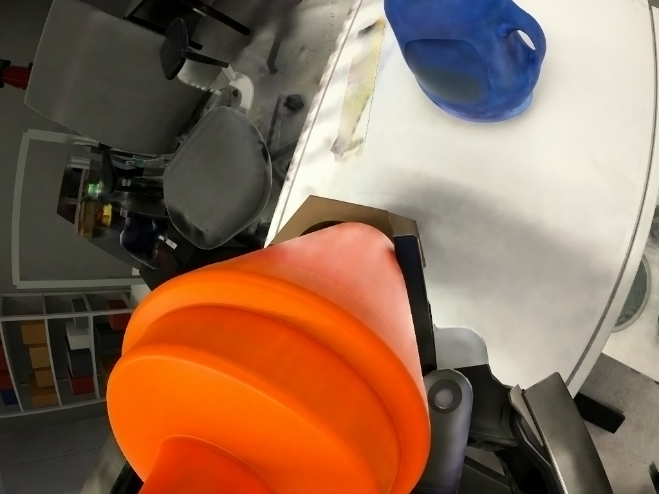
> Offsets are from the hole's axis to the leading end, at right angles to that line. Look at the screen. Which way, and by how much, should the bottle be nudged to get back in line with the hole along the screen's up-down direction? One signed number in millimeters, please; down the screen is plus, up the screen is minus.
+0.9 mm
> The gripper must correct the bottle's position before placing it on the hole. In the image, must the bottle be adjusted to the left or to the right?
To the left
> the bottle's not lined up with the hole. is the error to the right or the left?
to the right
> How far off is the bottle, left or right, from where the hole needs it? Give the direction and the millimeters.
8.0 mm right
